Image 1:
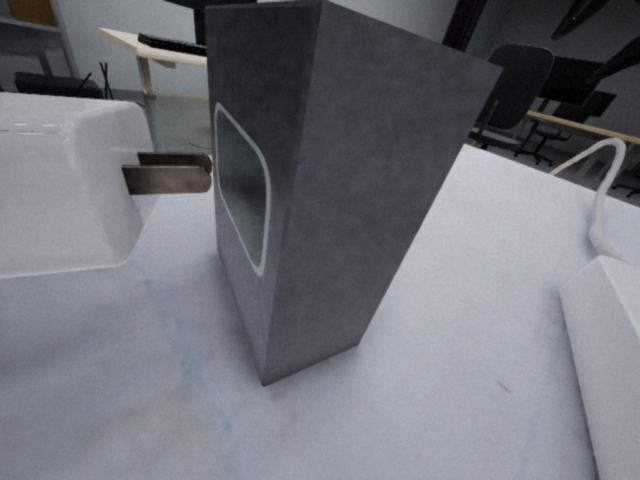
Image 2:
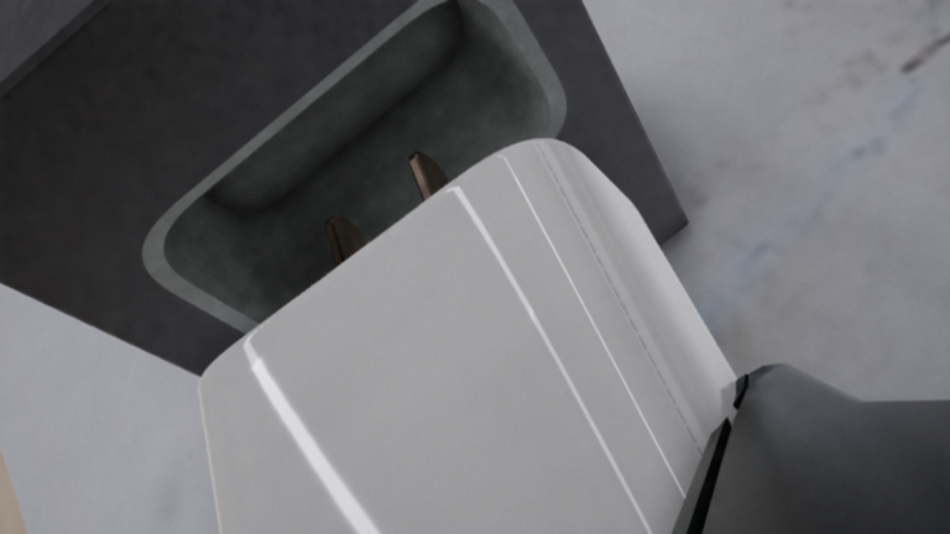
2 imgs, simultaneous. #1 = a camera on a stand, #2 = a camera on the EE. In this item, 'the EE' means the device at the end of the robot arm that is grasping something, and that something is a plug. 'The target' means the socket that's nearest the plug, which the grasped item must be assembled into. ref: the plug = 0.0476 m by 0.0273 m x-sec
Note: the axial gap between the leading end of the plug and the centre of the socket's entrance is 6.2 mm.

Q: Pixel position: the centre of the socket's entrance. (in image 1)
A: (235, 181)
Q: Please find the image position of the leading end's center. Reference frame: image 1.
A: (212, 171)
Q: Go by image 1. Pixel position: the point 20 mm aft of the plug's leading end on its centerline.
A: (118, 171)
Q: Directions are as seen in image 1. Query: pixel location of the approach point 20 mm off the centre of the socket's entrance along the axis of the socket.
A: (150, 184)
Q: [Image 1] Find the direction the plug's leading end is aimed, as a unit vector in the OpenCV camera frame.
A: [0.94, -0.09, 0.33]
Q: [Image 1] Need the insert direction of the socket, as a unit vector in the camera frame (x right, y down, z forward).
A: [0.86, -0.15, 0.49]
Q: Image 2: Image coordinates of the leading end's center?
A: (381, 189)
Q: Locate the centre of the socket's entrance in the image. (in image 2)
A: (370, 183)
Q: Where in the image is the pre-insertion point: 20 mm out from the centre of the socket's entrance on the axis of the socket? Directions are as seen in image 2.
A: (433, 288)
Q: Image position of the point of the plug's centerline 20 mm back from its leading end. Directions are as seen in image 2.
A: (430, 327)
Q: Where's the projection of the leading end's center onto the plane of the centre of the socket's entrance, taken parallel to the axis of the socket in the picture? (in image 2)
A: (363, 159)
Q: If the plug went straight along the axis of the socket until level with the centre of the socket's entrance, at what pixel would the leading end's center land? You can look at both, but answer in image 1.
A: (236, 171)
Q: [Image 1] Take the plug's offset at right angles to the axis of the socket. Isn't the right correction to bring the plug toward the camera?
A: No
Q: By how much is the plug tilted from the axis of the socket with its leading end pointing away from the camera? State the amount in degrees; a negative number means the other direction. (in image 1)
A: -10.6
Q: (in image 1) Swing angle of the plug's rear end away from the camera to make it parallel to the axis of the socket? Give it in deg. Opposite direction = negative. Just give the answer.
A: -10.6
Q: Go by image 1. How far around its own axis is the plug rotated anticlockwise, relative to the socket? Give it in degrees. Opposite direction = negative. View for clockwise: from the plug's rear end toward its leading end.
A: 8.2
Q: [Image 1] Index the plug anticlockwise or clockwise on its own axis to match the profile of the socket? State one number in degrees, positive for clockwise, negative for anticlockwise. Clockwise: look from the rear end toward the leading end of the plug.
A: 8.2
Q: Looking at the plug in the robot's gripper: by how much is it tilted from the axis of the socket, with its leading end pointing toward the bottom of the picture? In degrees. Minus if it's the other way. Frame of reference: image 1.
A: 0.7
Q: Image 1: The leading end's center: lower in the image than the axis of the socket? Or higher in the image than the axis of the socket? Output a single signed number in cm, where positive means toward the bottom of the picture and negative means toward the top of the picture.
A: -0.27
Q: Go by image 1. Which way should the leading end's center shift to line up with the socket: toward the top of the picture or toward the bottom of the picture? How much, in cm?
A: Down, 0.27 cm
